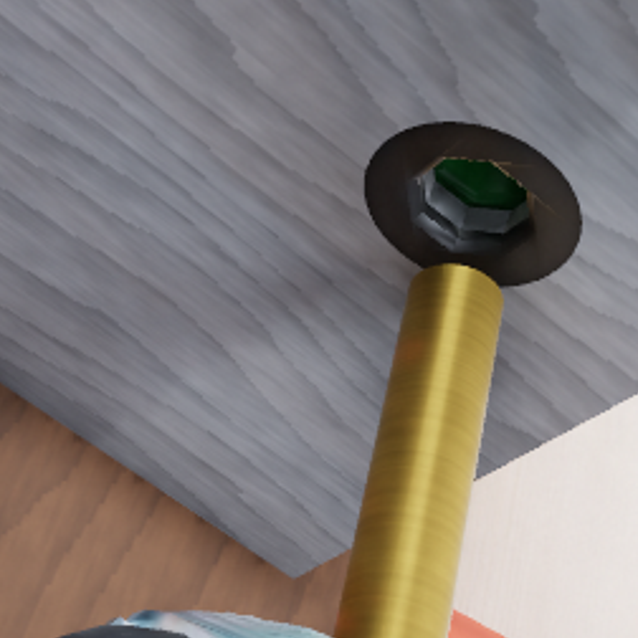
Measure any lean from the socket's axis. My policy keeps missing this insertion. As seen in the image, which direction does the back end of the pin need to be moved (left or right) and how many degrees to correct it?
Left, 7 degrees
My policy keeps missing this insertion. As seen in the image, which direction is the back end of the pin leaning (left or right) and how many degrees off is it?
Right, 7 degrees
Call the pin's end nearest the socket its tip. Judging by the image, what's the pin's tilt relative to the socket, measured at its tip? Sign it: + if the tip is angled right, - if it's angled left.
-7°
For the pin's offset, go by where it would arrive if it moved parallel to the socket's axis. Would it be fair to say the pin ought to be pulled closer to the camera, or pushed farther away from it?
pulled
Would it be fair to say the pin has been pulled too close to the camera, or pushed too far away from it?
pushed
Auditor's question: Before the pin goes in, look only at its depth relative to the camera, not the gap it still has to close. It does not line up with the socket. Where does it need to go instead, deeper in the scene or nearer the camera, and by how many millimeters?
Nearer the camera, 7.9 mm
